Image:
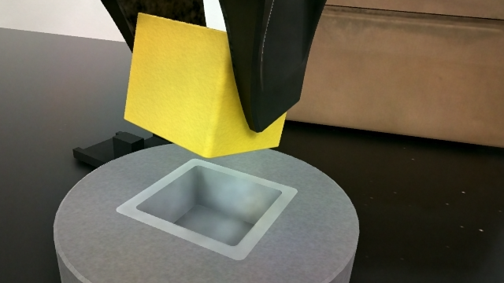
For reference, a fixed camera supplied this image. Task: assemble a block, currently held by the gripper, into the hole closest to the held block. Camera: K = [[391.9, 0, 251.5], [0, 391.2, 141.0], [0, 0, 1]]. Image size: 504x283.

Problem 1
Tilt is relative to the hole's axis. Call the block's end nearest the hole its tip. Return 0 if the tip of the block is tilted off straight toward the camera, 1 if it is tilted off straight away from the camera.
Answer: 0
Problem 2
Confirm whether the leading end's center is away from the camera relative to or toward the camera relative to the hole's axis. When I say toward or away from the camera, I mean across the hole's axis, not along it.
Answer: Toward
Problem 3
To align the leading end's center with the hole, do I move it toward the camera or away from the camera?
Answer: Away
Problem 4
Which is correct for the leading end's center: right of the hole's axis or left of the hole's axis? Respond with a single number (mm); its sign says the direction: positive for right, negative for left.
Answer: -3
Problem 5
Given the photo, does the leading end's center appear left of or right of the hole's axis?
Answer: Left
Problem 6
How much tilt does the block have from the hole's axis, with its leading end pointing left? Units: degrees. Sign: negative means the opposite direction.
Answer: 9.3
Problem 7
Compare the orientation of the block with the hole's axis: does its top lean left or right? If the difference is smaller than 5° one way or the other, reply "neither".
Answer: Right
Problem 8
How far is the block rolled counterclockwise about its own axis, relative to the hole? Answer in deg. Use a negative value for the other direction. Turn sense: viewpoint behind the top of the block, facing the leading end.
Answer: -11.8
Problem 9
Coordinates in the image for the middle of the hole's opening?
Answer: [212, 199]
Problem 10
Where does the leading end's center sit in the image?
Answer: [203, 133]
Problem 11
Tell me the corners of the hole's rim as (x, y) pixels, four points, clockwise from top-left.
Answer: [133, 208], [197, 164], [283, 191], [234, 247]
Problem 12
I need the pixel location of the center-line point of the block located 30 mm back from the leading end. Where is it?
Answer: [222, 34]
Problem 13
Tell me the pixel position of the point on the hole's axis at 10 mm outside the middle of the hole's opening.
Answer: [213, 173]
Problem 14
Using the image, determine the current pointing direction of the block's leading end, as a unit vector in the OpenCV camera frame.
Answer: [-0.21, 0.94, 0.25]
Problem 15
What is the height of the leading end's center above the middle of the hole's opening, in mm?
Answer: 26 mm
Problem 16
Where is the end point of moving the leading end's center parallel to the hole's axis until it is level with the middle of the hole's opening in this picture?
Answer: [202, 204]
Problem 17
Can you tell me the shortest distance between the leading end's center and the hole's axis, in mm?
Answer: 5 mm
